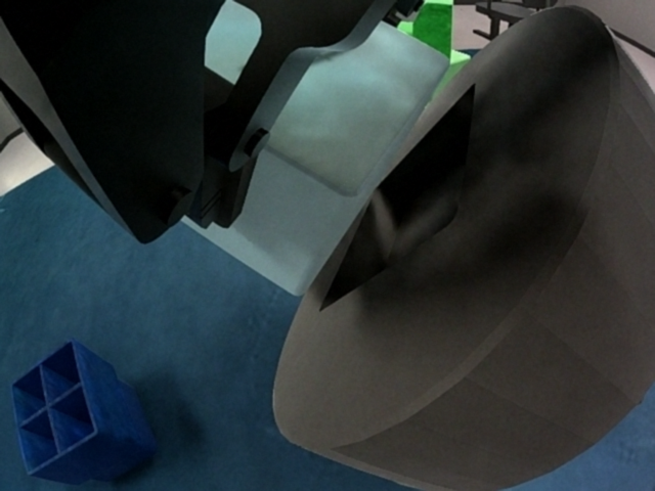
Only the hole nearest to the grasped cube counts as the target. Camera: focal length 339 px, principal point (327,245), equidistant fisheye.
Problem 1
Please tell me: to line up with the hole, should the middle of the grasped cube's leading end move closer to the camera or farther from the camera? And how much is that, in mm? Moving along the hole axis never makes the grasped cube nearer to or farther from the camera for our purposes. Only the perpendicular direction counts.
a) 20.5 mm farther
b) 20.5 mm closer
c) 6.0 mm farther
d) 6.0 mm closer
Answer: c

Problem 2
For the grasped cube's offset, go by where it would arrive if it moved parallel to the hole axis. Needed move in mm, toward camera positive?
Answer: -6.0 mm

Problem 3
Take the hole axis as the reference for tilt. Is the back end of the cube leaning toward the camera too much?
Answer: No

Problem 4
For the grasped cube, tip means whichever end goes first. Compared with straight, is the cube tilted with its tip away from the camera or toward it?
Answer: It's tilted with its tip toward the camera.

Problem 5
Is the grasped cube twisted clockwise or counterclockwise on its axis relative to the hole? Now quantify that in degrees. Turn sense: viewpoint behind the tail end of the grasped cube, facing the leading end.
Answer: Clockwise, 7 deg

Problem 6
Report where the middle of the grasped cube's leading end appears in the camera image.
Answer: (375,184)

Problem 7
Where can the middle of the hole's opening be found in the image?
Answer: (399,196)

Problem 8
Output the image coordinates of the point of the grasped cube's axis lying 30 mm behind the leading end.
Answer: (297,137)

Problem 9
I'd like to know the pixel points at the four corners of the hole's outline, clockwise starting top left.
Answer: (475,81), (455,220), (317,313), (376,187)

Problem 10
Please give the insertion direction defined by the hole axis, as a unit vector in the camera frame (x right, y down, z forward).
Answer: [0.84, 0.53, 0.14]

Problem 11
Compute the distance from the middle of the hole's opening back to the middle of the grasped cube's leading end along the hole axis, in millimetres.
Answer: 10.2 mm

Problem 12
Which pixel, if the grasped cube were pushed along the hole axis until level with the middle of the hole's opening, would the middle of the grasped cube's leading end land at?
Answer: (400,202)

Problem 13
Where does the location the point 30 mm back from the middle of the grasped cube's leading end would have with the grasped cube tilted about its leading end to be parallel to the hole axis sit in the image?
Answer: (296,133)
